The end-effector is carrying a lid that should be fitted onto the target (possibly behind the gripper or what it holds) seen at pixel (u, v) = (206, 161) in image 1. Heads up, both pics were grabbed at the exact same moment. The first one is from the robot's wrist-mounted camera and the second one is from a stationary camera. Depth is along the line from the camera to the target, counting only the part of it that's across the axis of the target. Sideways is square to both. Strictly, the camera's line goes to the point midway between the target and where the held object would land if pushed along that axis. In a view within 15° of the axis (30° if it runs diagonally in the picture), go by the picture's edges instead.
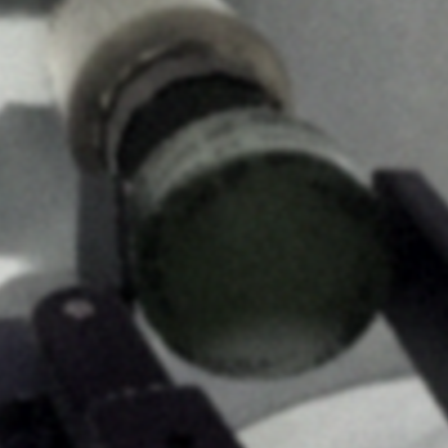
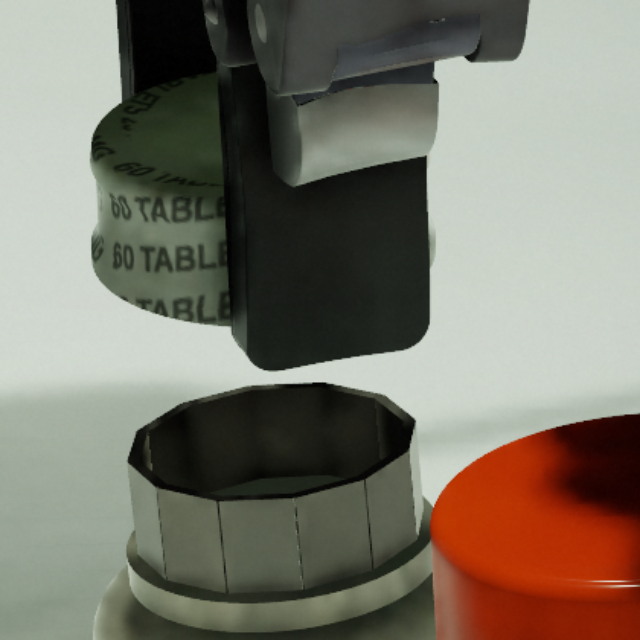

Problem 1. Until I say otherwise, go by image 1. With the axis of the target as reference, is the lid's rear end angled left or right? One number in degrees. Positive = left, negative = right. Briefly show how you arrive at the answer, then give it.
Leading end at (246, 223)
10 mm back along its center line: (258, 255)
If it were straight, that would be at (263, 251)
The difference has a component of 6.3 px left
At about 6.64 px/mm, that's 6.3 / 6.64 = 0.9 mm
Its rear end leans asin(0.9 / 10) = 5° that way, so its leading end points right
Answer: 5
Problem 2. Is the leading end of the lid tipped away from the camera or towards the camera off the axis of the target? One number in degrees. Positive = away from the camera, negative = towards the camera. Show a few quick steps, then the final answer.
If it were straight, the lid would be seen about 29° from end-on
It's seen about 30° from end-on
Its rear end leans 30 - 29 = 1° away from the camera, so its leading end points towards the camera
Answer: -1
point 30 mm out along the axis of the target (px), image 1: (250, 232)
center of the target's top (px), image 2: (271, 438)
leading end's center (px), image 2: (263, 252)
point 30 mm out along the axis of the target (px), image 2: (243, 198)
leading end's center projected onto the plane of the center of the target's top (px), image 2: (284, 431)
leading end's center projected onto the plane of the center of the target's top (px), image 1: (214, 170)
